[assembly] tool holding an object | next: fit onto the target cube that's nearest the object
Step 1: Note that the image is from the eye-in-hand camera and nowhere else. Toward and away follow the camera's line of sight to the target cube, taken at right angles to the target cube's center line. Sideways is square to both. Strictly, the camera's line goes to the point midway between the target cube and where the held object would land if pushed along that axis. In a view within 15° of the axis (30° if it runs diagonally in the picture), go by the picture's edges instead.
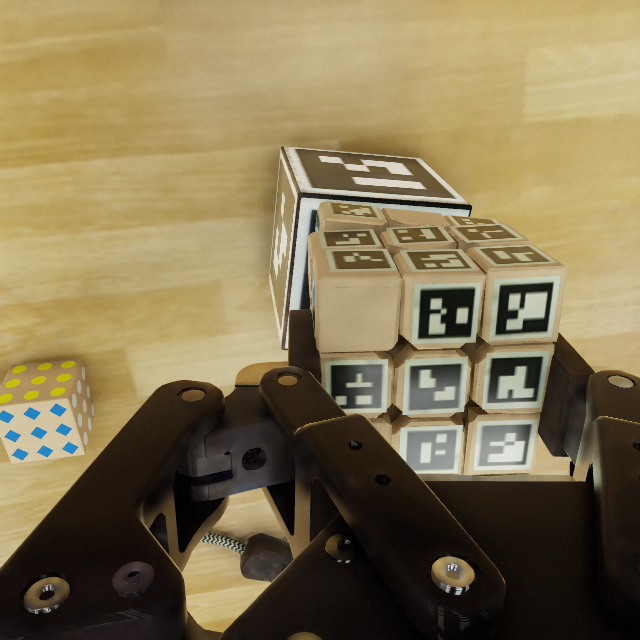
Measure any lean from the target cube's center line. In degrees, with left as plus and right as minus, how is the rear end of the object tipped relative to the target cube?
+4°
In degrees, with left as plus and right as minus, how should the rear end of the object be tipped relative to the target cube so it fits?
-4°
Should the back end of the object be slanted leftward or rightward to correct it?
It should be slanted rightward.
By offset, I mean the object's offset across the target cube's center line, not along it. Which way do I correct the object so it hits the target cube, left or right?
left
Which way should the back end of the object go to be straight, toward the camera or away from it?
Away from the camera, by 8°.
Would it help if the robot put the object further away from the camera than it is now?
No
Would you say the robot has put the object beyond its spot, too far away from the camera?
Yes
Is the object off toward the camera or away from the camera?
away from the camera
